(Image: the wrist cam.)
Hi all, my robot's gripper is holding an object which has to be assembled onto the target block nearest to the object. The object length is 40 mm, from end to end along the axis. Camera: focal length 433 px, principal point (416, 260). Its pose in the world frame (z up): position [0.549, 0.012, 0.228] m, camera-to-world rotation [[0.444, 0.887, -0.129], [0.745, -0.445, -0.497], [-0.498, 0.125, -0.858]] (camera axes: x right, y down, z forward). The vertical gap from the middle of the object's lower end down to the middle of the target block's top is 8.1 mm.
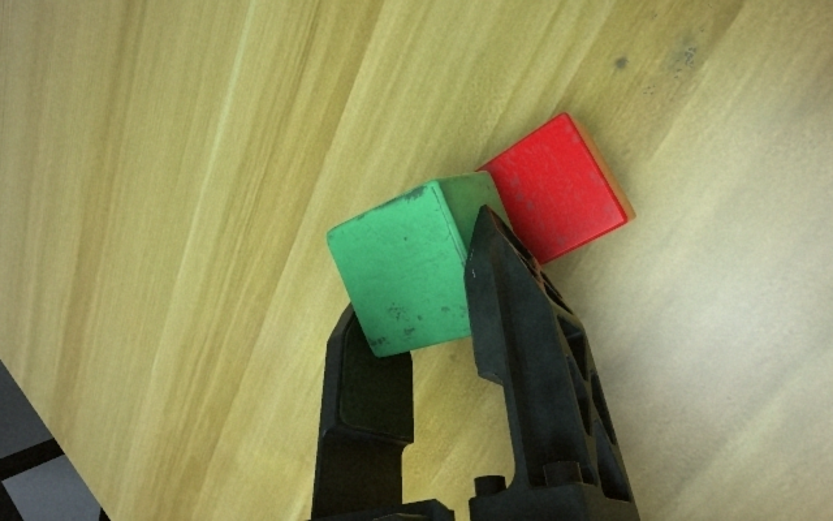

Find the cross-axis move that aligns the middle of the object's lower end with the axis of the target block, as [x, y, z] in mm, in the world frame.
[-1.8, 29.3, 0.0]

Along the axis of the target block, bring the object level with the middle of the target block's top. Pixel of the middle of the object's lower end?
(469, 244)

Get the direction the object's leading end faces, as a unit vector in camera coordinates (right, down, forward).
[0.48, -0.23, 0.85]

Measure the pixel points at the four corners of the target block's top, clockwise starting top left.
(461, 178), (565, 108), (631, 221), (514, 279)

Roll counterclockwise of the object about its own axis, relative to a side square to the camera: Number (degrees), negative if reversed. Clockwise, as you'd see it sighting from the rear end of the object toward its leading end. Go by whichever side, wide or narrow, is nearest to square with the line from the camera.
-7

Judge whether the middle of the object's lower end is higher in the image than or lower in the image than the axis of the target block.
lower

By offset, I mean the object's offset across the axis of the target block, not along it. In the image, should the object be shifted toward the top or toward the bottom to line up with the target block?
Toward the top

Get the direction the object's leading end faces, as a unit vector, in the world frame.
[-0.10, 0.03, -0.99]

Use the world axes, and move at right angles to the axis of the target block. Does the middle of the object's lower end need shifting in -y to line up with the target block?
no

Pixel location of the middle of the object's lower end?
(459, 247)

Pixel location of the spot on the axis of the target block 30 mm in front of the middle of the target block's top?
(509, 198)

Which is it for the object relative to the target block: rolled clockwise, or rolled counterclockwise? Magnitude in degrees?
clockwise, 9 degrees

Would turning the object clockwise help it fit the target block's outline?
No.

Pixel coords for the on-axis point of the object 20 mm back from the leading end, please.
(434, 260)

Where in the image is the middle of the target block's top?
(538, 198)

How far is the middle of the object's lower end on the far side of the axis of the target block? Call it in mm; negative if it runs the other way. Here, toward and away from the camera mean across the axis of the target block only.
27

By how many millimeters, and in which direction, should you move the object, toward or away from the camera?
27 mm toward the camera

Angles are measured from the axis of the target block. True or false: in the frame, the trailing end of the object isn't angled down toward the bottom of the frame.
False

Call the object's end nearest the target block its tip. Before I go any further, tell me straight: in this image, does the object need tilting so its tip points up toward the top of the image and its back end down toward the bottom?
No

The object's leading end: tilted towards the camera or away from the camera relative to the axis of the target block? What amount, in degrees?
0 degrees

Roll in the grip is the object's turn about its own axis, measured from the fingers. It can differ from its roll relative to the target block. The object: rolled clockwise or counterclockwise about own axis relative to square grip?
clockwise

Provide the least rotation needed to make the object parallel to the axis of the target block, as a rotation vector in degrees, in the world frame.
[-2, -6, 0]

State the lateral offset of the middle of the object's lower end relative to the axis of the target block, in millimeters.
29 mm
